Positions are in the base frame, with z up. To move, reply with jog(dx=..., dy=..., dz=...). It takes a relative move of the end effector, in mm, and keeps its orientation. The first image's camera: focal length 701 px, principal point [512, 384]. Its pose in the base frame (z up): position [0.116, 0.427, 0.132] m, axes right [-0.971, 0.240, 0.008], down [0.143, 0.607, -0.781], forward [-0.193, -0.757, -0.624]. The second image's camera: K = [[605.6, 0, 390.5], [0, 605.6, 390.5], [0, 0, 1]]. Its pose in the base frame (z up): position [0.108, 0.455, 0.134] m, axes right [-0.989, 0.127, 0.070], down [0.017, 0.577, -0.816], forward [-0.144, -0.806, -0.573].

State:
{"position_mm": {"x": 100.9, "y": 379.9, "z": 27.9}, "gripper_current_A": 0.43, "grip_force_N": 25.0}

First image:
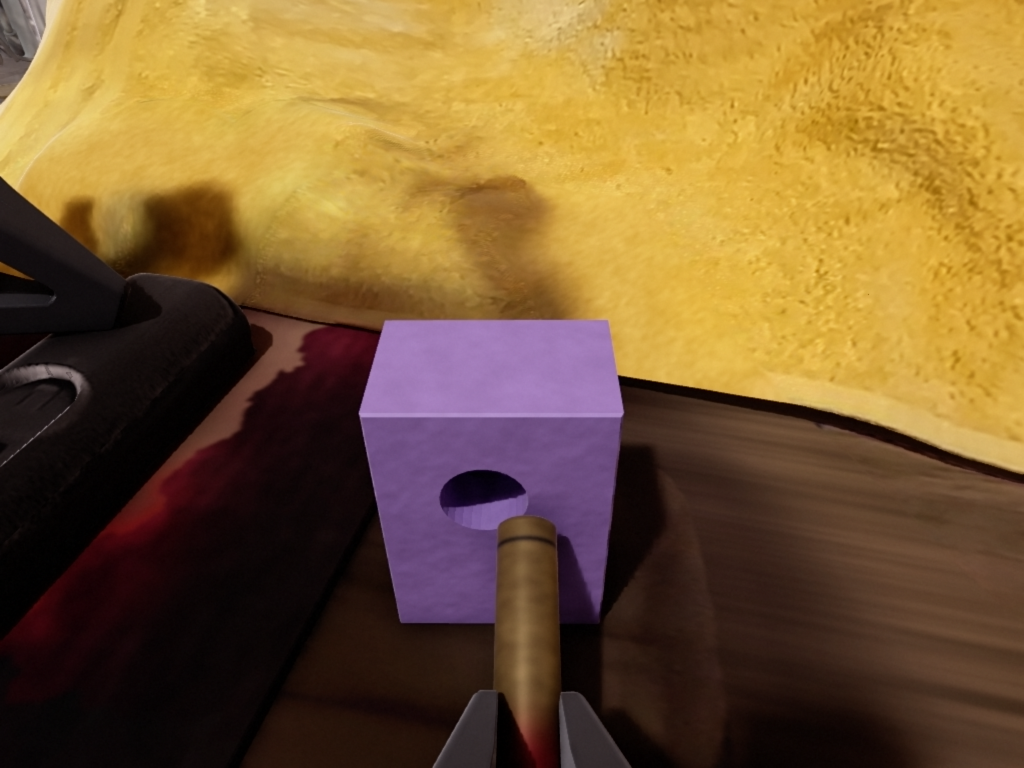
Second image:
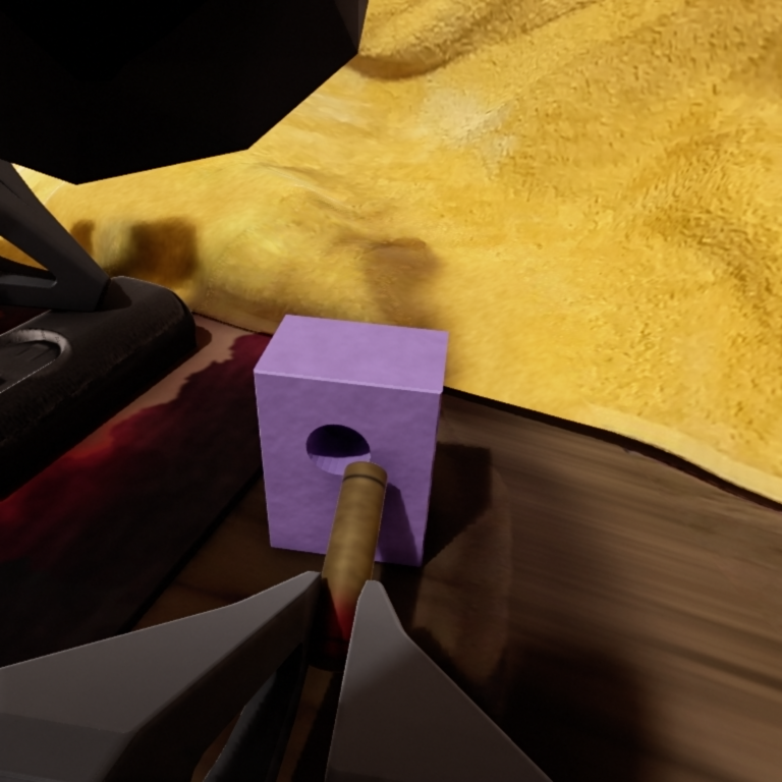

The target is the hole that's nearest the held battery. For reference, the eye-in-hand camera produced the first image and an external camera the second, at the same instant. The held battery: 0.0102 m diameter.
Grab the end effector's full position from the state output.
{"x": 100.9, "y": 379.9, "z": 27.9}

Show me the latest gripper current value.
0.43 A

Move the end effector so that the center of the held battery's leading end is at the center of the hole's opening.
jog(dx=6.6, dy=-4.8, dz=1.6)
